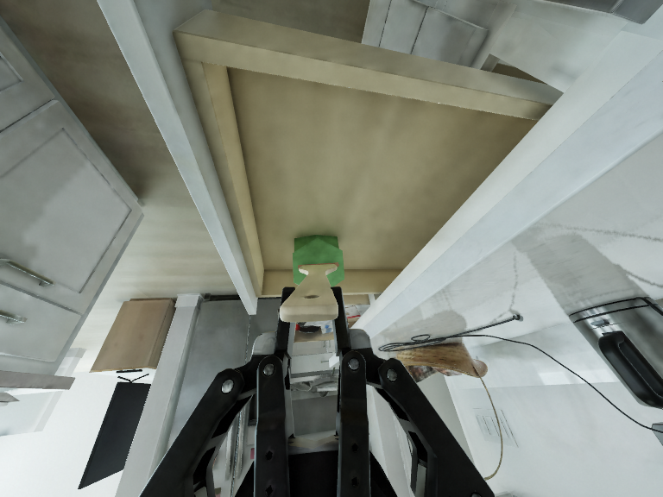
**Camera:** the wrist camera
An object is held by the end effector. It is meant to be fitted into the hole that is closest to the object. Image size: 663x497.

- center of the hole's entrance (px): (318, 265)
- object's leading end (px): (318, 265)
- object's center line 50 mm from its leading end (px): (318, 267)
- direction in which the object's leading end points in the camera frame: [-0.05, 0.01, 1.00]
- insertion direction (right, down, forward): [-0.09, 0.22, 0.97]
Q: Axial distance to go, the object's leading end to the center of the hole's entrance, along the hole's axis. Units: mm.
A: Can't tell exactly when looking along the axis: roughly 0 to 18 mm. A look from the side would help.
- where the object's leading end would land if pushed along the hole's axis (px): (318, 265)
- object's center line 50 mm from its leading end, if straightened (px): (319, 261)
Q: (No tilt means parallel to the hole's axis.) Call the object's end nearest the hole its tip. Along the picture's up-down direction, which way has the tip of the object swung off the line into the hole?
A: Upward
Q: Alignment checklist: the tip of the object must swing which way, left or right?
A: left
